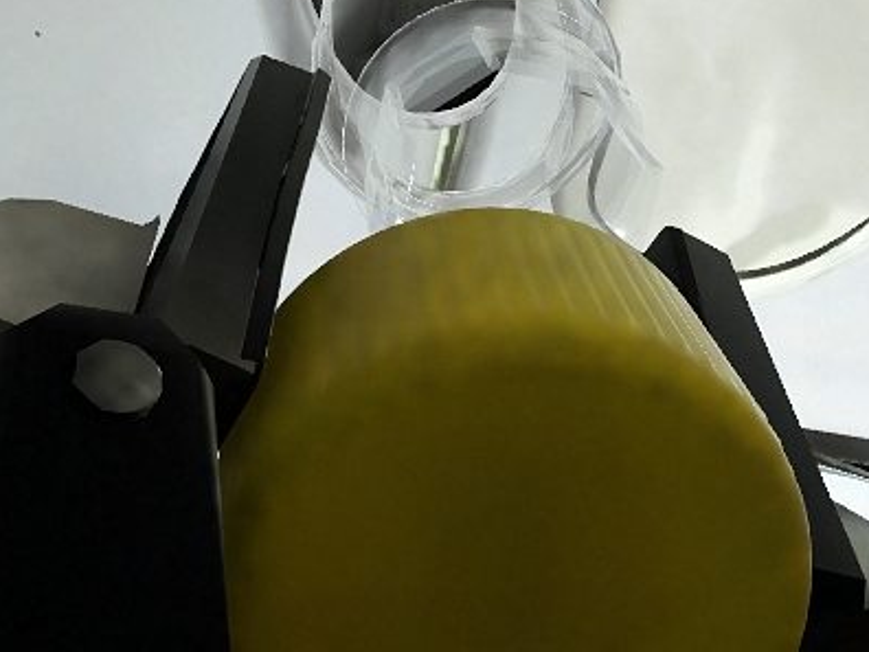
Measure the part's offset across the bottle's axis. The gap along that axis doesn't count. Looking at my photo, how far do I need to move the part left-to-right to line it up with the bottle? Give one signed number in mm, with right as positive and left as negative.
+9.3 mm

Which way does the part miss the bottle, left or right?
left

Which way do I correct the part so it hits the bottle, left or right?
right

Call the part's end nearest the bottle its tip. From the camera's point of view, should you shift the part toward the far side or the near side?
The near side

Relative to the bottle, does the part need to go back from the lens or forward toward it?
Forward toward the lens, 3.0 mm.

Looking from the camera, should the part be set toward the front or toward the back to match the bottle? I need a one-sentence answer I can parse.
It should be set toward the front.
